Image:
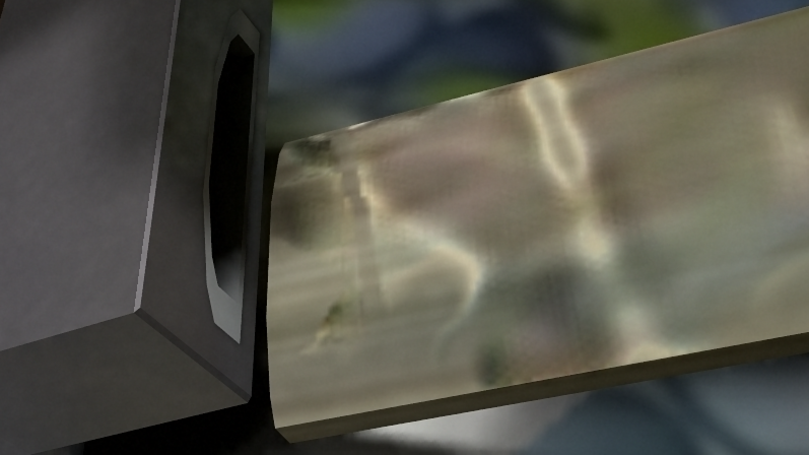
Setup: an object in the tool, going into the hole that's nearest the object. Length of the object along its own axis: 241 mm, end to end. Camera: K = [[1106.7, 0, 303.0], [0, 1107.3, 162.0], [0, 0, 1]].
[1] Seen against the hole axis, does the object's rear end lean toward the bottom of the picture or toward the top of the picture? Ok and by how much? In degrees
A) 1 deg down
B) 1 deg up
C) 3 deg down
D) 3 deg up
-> C
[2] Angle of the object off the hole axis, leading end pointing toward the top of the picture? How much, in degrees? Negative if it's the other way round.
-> +3
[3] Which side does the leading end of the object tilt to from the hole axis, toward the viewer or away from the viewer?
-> toward
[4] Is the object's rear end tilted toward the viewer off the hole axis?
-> no
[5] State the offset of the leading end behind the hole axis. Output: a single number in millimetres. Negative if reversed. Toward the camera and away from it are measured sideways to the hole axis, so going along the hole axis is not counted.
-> -6.3
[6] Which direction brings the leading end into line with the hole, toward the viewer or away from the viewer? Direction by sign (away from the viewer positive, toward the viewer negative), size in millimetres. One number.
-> +6.3
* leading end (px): (281, 273)
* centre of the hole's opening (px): (230, 149)
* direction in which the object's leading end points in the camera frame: [-0.92, 0.24, 0.32]
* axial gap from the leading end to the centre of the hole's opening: 4.9 mm
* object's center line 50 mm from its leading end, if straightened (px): (640, 170)
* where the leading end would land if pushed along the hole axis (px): (251, 282)
